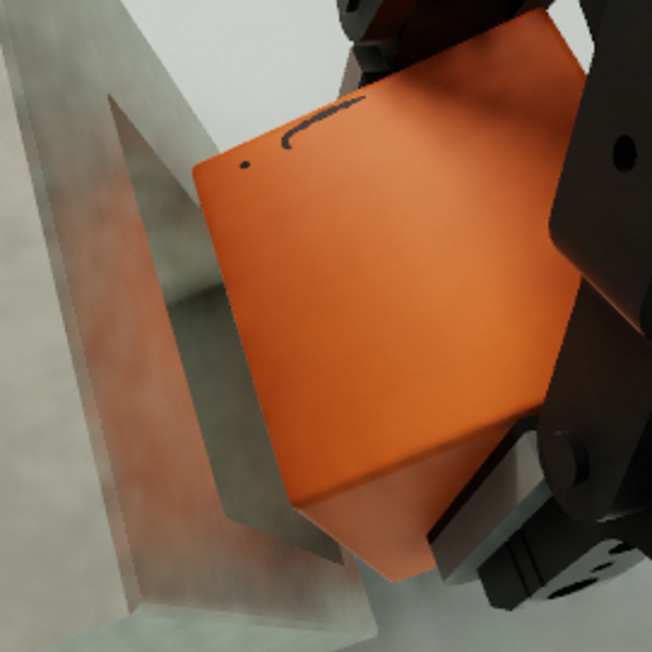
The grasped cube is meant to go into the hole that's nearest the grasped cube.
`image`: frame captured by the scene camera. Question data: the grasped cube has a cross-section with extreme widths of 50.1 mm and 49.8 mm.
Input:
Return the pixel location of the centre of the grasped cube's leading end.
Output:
(296, 393)
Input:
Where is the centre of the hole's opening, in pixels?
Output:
(240, 358)
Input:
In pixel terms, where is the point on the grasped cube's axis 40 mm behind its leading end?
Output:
(559, 283)
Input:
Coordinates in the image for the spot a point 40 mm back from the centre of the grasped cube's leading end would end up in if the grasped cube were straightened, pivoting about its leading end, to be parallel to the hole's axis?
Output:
(561, 288)
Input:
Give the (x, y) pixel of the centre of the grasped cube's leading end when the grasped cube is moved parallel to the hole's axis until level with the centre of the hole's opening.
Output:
(278, 400)
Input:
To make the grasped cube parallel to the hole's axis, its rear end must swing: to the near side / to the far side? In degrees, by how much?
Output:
Far side, 1°
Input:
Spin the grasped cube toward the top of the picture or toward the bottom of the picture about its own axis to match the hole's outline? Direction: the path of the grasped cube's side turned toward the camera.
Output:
Down
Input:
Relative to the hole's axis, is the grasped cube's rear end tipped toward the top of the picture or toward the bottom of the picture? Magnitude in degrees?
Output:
Up, 1°
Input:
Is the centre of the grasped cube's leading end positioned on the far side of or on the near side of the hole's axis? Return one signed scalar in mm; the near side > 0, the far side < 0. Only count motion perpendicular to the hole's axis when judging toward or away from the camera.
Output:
-14
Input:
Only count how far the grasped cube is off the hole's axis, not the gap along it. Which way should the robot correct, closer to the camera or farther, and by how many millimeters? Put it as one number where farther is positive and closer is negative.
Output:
-14 mm
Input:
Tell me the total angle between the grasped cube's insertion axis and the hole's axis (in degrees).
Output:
1°
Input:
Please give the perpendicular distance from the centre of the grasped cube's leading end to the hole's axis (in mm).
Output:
16 mm
